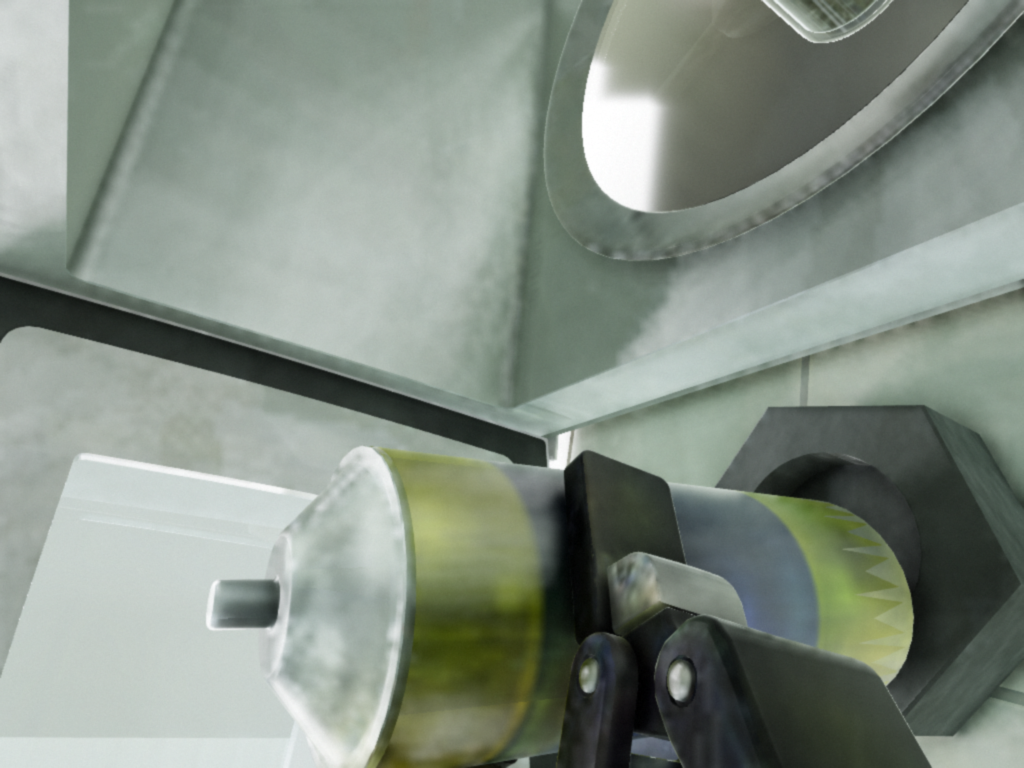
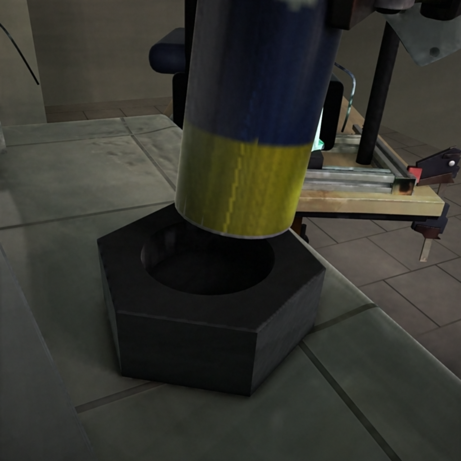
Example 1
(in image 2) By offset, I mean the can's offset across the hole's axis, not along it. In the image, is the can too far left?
No
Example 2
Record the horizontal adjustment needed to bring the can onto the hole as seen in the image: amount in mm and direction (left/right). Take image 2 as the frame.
11.0 mm left
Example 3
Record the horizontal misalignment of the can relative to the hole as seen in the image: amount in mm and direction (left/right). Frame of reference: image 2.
11.0 mm right
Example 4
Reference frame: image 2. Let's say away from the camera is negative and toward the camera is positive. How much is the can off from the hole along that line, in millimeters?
-15.2 mm
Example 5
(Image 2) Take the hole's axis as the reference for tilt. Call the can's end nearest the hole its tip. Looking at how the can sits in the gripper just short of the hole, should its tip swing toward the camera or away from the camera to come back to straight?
Its tip should swing 2.9° away from the camera.
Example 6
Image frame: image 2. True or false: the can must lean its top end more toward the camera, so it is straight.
True
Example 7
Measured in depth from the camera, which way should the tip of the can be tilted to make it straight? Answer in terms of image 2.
Away from the camera
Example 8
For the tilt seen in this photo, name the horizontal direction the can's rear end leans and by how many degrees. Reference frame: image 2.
Right, 6.1°
